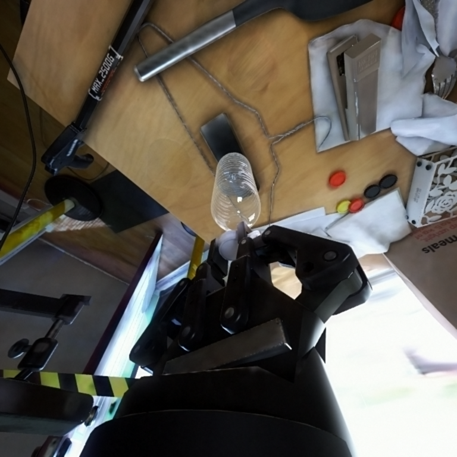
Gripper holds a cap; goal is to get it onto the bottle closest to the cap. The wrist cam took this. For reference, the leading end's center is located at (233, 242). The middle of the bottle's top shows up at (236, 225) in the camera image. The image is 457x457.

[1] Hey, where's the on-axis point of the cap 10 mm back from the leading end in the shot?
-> (233, 248)
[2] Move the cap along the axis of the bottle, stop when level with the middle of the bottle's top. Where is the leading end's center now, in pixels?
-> (232, 225)
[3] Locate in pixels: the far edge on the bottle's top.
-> (236, 235)
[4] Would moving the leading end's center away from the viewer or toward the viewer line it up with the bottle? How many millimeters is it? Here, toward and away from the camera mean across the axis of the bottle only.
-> Away, 0.7 mm
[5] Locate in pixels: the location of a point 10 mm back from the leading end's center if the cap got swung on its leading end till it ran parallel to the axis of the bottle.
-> (233, 250)
